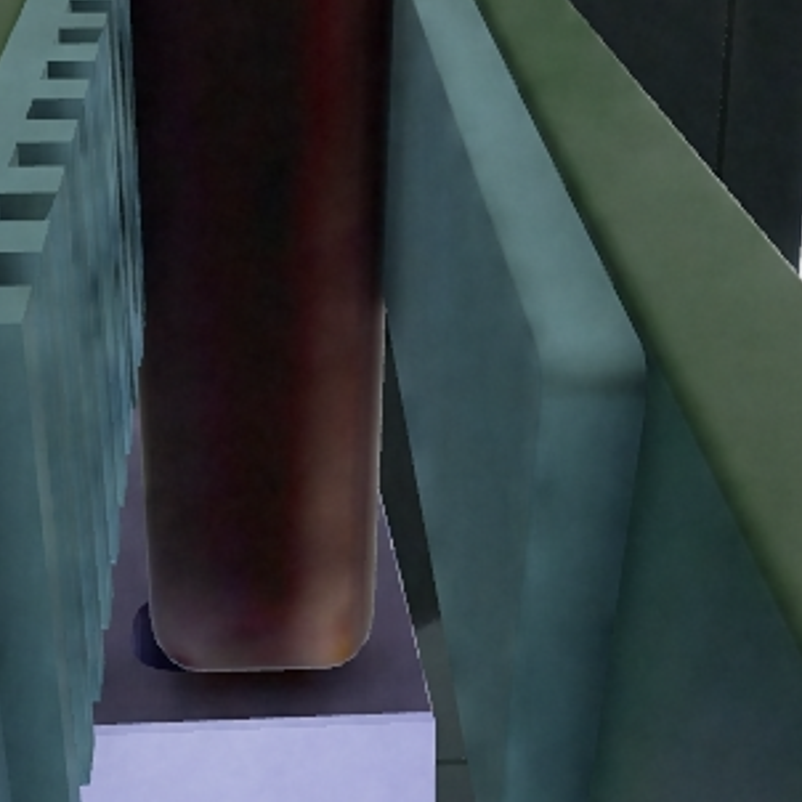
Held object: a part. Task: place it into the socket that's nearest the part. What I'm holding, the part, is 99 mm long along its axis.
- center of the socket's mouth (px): [241, 626]
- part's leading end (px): [263, 637]
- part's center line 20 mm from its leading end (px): [262, 416]
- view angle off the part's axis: 44°
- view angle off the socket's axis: 60°
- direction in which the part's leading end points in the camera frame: [-0.01, 0.91, 0.41]
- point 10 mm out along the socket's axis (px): [240, 506]
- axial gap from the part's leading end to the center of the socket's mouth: 2 mm
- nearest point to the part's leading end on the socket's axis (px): [241, 602]
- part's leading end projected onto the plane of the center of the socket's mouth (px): [264, 662]
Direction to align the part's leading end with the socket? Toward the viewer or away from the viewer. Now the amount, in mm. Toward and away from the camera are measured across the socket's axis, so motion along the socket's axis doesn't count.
away, 5 mm
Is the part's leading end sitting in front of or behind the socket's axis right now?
in front
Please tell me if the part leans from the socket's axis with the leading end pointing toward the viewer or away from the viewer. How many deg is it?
away, 15°
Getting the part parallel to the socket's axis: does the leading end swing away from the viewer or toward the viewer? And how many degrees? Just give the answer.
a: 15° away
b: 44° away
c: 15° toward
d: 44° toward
c
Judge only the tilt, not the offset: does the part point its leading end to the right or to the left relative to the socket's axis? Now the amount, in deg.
0°
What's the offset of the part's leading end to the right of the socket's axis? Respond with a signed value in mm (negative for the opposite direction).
2
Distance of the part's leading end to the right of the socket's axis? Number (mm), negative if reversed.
2
